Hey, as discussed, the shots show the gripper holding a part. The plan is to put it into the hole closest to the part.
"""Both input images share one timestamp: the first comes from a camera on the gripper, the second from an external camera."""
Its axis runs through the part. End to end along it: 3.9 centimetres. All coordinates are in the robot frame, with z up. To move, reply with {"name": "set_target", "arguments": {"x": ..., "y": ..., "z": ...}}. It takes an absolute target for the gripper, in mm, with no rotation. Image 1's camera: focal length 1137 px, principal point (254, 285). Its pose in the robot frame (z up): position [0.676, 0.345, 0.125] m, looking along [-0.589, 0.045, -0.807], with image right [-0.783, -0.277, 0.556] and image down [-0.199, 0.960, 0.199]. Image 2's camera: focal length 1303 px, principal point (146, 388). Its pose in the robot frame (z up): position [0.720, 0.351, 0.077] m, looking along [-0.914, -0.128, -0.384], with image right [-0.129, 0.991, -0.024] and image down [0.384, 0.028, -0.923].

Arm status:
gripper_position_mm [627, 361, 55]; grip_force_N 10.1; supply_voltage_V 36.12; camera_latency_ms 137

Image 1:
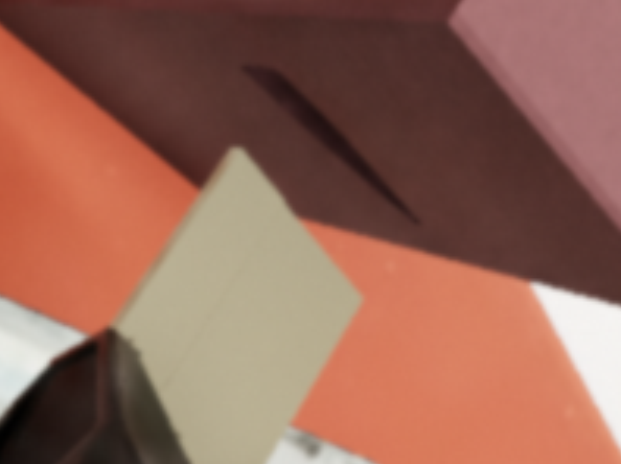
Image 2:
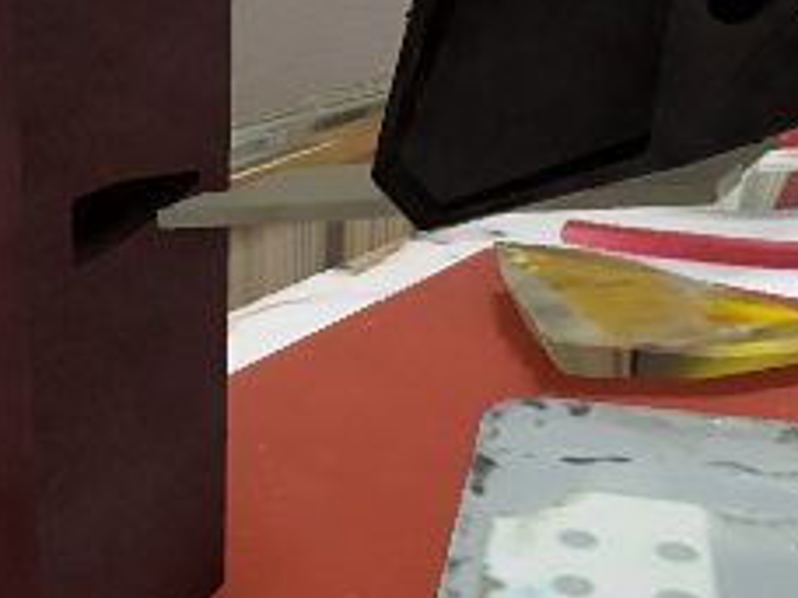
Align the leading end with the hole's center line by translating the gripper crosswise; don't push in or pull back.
{"name": "set_target", "arguments": {"x": 626, "y": 361, "z": 53}}
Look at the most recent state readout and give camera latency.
137 ms
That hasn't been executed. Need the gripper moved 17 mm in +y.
{"name": "set_target", "arguments": {"x": 627, "y": 378, "z": 55}}
